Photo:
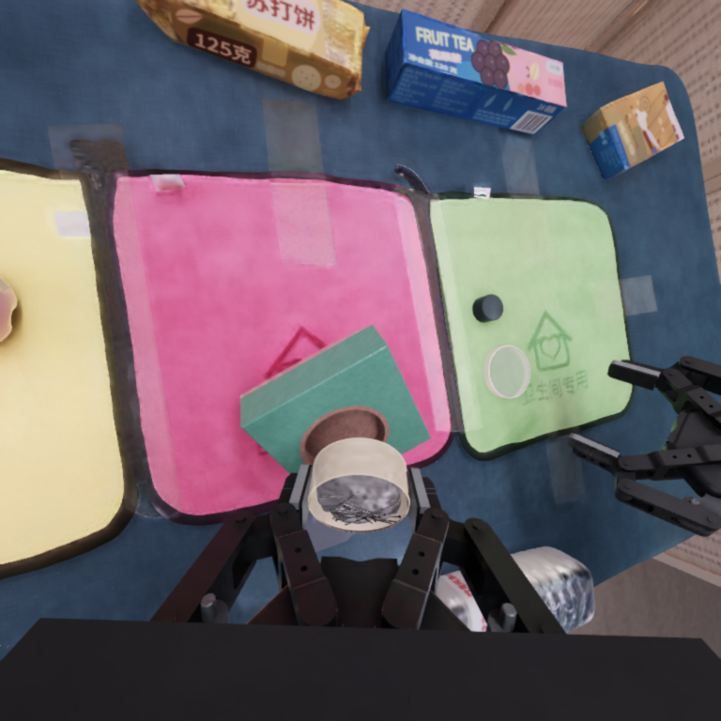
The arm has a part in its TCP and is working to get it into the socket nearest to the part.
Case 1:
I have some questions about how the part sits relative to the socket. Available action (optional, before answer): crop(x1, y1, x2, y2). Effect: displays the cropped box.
crop(260, 360, 490, 590)
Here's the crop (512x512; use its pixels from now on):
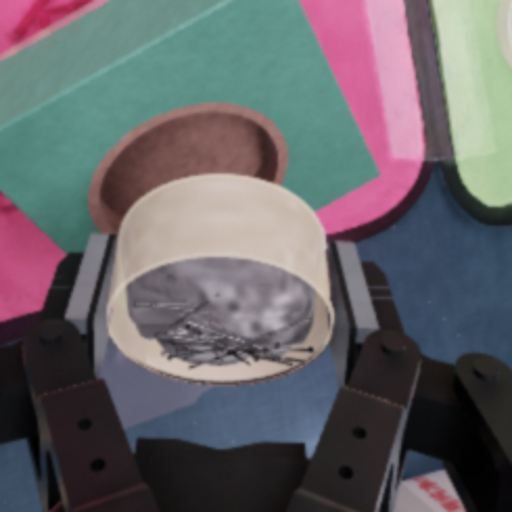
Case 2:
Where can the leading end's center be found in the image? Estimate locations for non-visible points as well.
(221, 244)
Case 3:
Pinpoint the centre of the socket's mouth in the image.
(191, 183)
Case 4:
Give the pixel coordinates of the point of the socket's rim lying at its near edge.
(167, 120)
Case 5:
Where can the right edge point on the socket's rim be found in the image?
(276, 149)
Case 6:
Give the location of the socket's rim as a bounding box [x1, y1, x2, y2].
[99, 112, 277, 248]
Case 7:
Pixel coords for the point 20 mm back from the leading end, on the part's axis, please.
(220, 308)
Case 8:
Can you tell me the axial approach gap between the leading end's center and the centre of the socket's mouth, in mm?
33.8
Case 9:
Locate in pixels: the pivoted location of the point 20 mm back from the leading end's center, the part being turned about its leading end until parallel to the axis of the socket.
(244, 304)
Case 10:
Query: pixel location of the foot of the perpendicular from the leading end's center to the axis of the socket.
(222, 267)
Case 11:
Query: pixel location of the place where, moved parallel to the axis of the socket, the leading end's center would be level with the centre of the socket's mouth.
(190, 160)
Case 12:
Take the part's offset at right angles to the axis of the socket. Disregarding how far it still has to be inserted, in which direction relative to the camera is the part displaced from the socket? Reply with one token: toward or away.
toward
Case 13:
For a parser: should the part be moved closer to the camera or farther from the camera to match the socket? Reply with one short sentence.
It should be moved farther from the camera.
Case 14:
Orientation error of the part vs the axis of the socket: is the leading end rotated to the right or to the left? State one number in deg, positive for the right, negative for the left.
+18
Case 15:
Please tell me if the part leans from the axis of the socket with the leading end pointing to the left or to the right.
right
